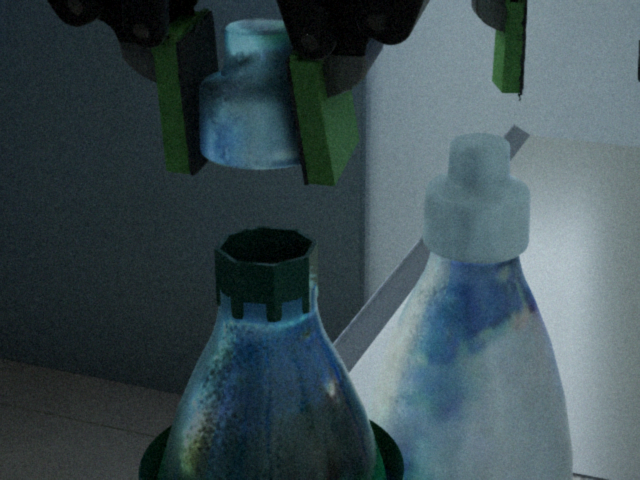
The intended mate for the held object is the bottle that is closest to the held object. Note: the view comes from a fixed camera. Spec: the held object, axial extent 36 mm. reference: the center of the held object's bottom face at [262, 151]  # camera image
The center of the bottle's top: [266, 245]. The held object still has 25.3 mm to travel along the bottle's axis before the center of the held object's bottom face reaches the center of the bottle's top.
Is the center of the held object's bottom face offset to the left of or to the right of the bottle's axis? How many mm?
left, 1 mm

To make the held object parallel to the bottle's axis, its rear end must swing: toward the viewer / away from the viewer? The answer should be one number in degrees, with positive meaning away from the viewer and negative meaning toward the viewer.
-1

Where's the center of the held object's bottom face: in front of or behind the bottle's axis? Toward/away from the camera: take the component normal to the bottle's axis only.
behind

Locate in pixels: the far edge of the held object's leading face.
[261, 133]

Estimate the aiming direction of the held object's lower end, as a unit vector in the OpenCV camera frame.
[0.00, 0.93, 0.37]

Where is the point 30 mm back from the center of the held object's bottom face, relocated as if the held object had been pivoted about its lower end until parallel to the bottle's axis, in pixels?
[259, 46]

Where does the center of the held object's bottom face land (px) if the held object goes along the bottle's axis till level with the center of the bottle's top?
[264, 235]
